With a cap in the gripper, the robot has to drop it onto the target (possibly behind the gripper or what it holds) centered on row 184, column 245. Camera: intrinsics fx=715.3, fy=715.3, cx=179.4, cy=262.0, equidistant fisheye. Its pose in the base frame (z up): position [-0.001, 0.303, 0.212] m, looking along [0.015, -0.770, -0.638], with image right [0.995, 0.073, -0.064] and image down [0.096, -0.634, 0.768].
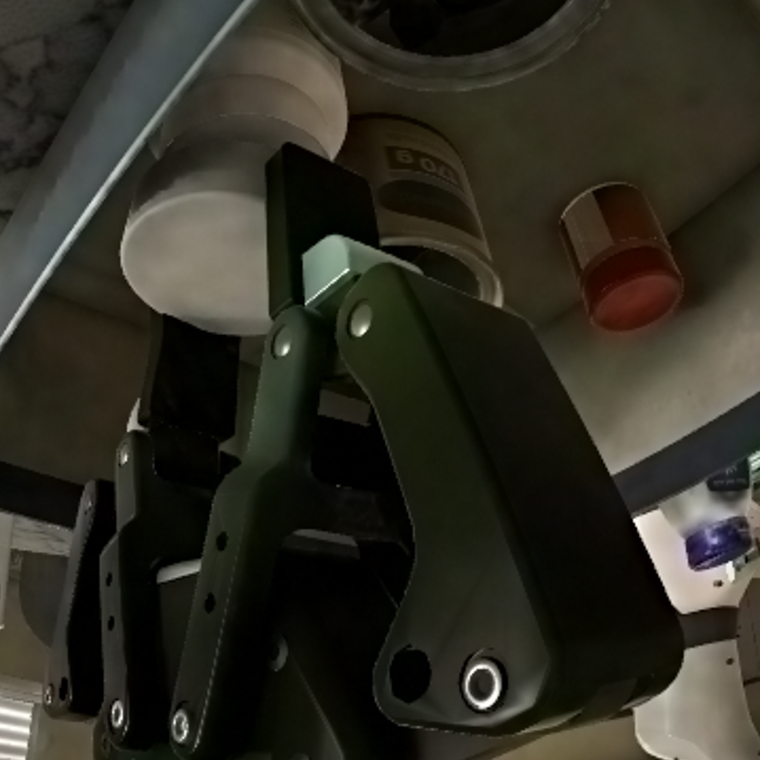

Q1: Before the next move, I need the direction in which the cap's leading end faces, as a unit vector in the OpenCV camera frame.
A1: [0.14, -0.77, 0.62]

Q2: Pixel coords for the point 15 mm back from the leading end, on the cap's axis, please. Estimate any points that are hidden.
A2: (230, 272)

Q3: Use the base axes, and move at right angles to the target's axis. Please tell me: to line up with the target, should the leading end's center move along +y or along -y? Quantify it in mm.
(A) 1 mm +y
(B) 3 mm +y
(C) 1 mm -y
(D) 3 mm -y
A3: B

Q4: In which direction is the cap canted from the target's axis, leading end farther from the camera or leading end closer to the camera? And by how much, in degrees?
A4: Closer, 1°

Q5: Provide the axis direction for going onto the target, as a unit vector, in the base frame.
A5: [0.00, 0.00, -1.00]

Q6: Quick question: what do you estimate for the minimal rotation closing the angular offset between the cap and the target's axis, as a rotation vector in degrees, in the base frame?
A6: [-1, 4, 0]

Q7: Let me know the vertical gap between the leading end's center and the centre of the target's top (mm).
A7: 8 mm

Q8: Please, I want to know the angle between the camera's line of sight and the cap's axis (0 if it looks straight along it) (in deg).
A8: 47°

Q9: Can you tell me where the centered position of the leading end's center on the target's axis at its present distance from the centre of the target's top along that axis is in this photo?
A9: (245, 211)

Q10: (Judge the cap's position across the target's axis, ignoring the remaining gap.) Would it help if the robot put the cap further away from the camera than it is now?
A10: No

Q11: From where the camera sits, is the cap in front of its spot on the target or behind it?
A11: behind

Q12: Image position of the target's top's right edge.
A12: (335, 186)

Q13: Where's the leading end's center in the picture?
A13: (236, 220)

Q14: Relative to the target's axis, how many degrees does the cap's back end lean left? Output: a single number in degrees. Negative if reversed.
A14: +4

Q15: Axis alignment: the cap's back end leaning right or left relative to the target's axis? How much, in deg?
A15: Left, 4°

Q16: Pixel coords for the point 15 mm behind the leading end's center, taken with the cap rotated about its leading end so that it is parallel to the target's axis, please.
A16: (235, 272)
